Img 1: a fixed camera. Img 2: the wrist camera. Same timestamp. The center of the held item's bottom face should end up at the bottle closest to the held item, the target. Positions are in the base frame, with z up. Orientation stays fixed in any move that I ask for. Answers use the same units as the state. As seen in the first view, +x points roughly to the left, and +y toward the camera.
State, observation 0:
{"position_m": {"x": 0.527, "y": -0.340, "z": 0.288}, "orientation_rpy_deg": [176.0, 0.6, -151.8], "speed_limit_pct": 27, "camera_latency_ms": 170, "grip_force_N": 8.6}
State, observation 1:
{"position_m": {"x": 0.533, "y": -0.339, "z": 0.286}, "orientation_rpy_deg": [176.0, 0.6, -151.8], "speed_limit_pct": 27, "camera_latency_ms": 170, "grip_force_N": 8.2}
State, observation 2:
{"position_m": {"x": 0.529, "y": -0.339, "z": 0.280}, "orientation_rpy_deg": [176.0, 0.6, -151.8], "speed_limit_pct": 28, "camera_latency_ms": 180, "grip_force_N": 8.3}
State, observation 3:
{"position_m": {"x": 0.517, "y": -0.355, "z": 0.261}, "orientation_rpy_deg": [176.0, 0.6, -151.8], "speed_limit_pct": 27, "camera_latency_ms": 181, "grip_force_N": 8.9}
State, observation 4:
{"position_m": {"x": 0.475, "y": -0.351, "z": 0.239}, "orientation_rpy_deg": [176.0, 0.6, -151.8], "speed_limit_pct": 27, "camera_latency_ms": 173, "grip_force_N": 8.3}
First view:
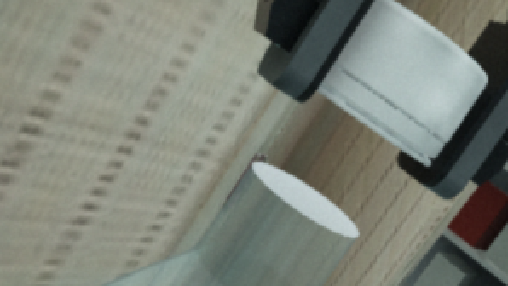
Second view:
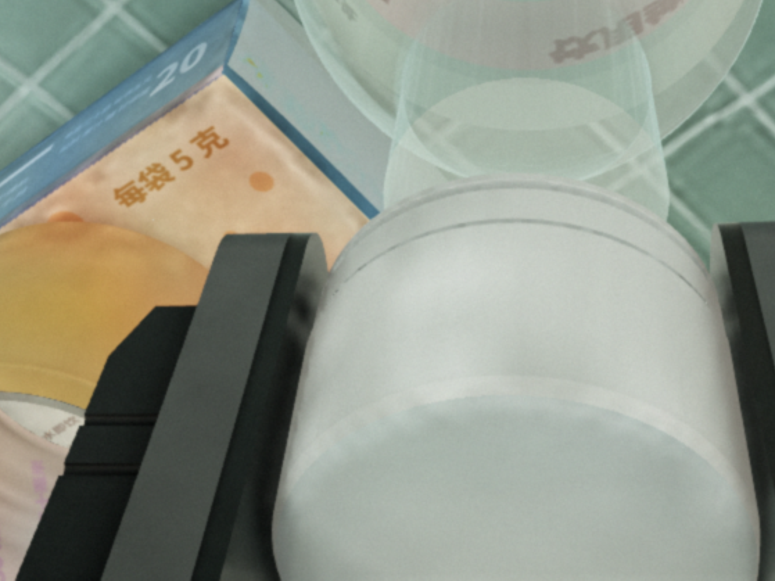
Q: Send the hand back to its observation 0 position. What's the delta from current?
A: {"x": 0.052, "y": 0.011, "z": 0.049}
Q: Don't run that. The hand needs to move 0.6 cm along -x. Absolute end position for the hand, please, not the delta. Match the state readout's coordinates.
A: {"x": 0.469, "y": -0.351, "z": 0.239}
